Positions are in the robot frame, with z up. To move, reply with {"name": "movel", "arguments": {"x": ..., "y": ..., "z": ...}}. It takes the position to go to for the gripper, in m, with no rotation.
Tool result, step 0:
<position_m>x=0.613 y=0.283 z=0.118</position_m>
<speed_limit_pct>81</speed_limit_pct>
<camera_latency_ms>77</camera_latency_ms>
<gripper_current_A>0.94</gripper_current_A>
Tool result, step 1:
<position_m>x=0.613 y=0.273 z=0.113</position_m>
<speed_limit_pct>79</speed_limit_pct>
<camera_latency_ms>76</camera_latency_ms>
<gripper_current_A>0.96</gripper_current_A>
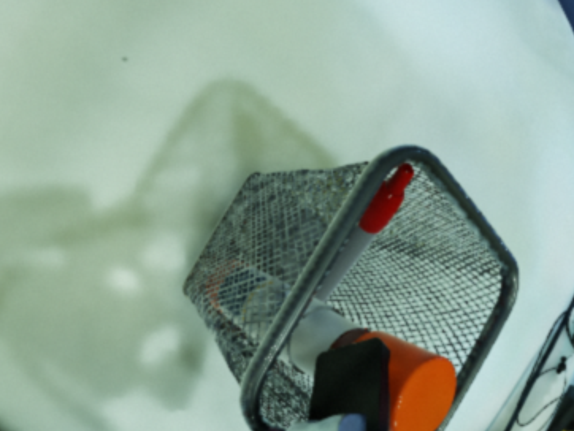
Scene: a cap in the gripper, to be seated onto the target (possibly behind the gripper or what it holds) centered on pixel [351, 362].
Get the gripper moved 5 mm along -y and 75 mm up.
{"name": "movel", "arguments": {"x": 0.613, "y": 0.268, "z": 0.188}}

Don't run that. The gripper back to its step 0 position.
{"name": "movel", "arguments": {"x": 0.613, "y": 0.283, "z": 0.118}}

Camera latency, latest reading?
76 ms
